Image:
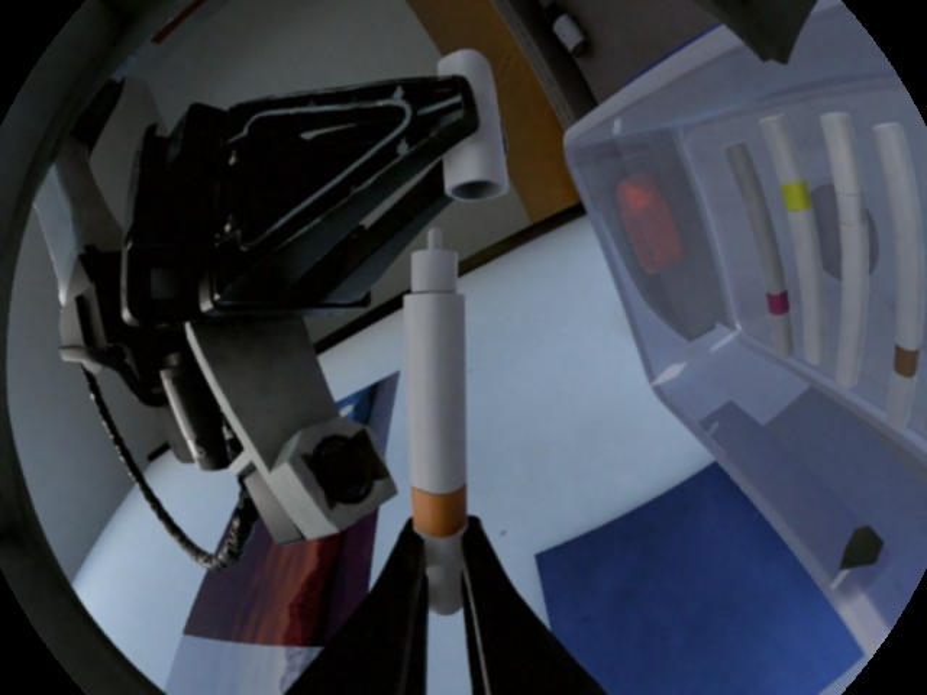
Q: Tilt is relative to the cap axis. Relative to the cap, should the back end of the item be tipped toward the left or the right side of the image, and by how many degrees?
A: Toward the right side, 4 degrees
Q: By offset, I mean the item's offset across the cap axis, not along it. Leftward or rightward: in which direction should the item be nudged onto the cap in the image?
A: Rightward
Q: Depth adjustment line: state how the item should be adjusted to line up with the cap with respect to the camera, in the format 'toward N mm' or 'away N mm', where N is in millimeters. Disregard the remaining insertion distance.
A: toward 6.3 mm
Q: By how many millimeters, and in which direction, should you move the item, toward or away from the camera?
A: 6.3 mm toward the camera
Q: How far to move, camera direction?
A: 6.3 mm toward the camera.
